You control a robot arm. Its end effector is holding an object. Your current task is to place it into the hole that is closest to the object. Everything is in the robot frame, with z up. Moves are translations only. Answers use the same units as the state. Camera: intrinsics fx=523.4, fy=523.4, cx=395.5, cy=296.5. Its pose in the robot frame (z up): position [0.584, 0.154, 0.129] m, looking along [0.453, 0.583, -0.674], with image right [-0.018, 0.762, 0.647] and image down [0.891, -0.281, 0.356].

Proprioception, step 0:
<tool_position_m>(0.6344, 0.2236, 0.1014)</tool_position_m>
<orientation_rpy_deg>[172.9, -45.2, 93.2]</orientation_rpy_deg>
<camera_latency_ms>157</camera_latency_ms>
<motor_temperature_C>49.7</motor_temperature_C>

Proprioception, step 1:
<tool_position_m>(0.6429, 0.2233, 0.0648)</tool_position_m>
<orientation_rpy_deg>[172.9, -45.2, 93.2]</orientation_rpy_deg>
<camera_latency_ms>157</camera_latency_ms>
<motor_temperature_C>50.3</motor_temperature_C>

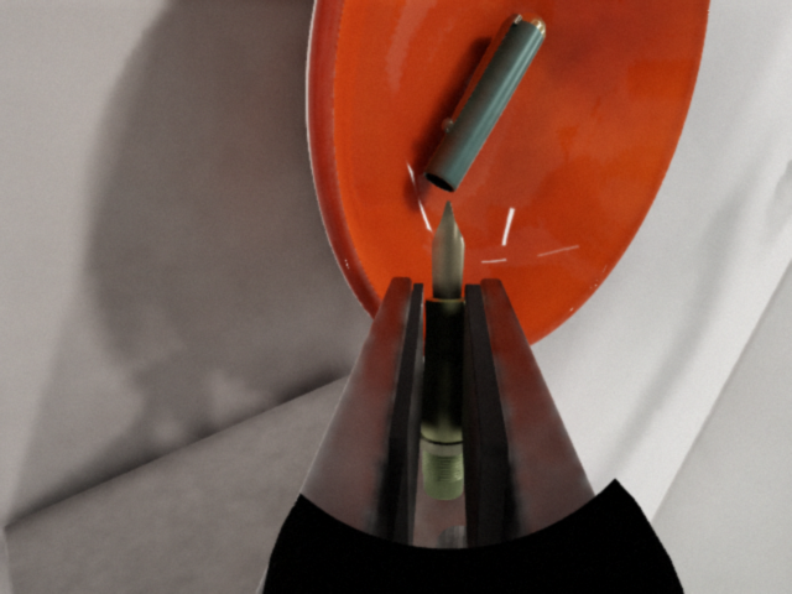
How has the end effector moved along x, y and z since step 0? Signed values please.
(0.0085, -0.0003, -0.0366)

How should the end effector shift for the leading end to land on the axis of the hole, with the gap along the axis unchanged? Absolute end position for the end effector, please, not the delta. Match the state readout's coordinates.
(0.6428, 0.2288, 0.0666)
